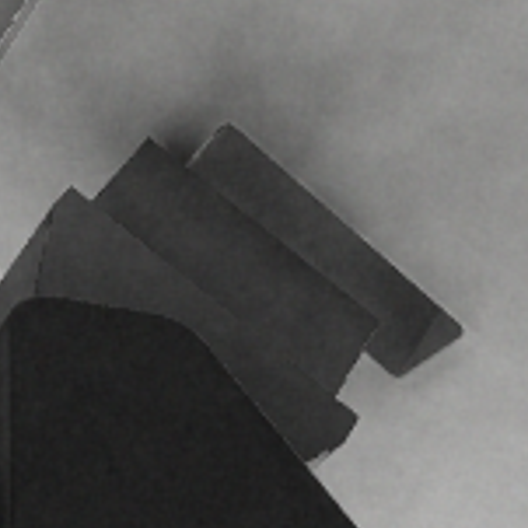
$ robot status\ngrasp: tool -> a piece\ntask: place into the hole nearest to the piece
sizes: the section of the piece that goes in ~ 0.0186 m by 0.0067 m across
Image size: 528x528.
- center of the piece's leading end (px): (237, 257)
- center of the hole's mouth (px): (312, 253)
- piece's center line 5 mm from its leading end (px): (205, 301)
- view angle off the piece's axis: 42 degrees
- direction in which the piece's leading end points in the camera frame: [0.51, -0.53, 0.68]
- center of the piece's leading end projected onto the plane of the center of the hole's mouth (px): (250, 241)
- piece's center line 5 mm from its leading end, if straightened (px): (199, 304)
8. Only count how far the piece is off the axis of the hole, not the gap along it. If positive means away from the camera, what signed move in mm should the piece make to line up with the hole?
-2.6 mm
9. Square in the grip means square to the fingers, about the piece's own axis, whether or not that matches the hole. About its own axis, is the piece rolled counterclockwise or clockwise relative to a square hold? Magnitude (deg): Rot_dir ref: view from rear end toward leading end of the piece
clockwise, 1 degree
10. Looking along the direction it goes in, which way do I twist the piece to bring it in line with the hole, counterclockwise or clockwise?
Twist it 3° clockwise.
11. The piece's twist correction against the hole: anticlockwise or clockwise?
The twist correction is clockwise.
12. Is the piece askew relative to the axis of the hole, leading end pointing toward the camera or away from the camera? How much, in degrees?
away, 6 degrees
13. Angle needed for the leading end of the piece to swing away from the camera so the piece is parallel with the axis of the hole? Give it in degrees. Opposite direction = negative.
-6
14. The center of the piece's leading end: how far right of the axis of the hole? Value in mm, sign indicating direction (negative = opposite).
-3.6
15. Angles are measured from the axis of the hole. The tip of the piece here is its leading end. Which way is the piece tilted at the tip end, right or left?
Left
